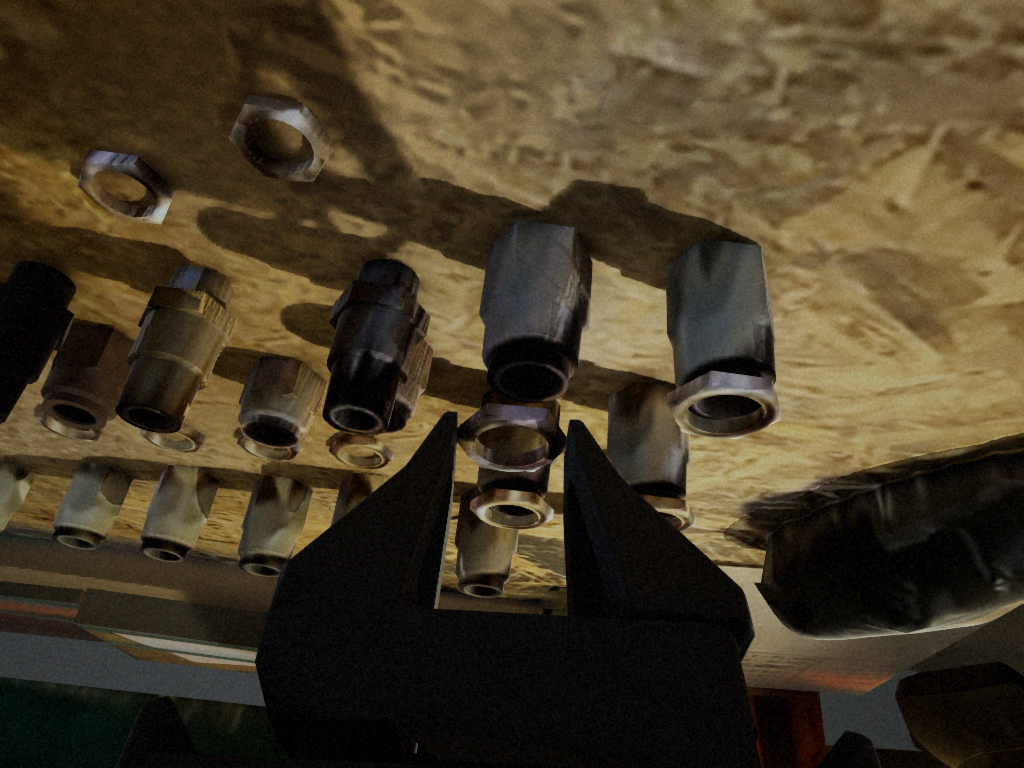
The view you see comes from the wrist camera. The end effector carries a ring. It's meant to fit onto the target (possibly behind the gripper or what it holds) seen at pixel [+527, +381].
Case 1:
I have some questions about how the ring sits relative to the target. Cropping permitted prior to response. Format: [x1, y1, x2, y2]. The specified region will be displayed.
[410, 300, 590, 480]
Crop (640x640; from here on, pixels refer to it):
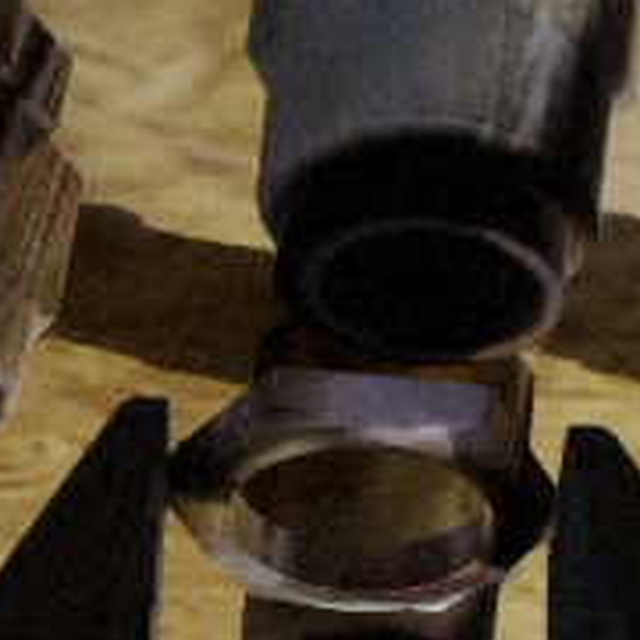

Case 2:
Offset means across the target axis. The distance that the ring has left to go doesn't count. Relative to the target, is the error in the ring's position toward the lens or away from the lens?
Away from the lens

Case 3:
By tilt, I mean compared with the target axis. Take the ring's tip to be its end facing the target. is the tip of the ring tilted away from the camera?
yes

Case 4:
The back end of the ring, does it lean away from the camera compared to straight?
No

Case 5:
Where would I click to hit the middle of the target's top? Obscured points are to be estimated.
(419, 291)

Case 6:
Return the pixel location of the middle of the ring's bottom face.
(362, 476)

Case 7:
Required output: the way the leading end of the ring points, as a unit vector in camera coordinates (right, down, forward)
[0.04, -0.80, 0.60]

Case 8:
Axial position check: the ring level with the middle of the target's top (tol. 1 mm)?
no

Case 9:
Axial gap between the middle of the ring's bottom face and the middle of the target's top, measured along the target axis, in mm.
10.8 mm

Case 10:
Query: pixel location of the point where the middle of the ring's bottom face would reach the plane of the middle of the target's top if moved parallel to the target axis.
(376, 349)

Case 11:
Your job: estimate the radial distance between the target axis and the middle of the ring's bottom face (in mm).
9.1
